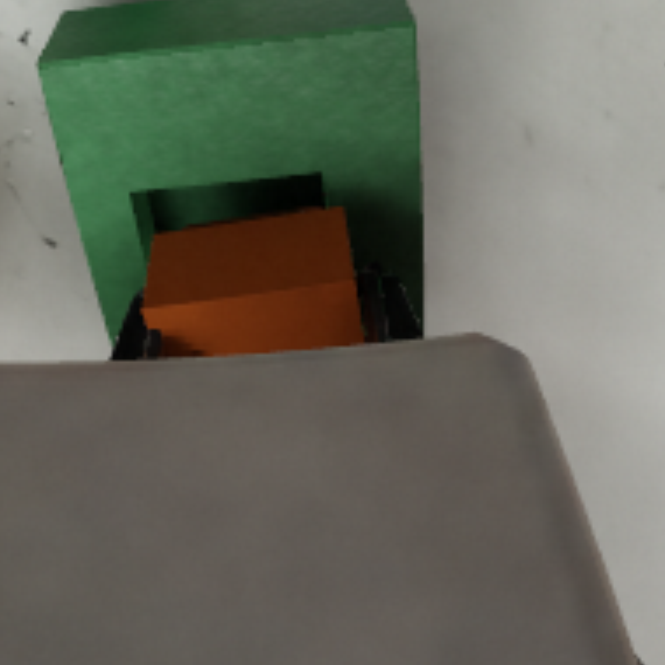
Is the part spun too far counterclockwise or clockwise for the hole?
Counterclockwise
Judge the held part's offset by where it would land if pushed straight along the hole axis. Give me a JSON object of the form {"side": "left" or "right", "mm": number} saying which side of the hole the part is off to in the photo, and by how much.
{"side": "right", "mm": 4.5}
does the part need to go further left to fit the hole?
yes
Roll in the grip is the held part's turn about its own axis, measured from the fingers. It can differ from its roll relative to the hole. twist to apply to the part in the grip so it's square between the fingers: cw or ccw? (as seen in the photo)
cw
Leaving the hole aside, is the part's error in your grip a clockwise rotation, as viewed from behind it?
No
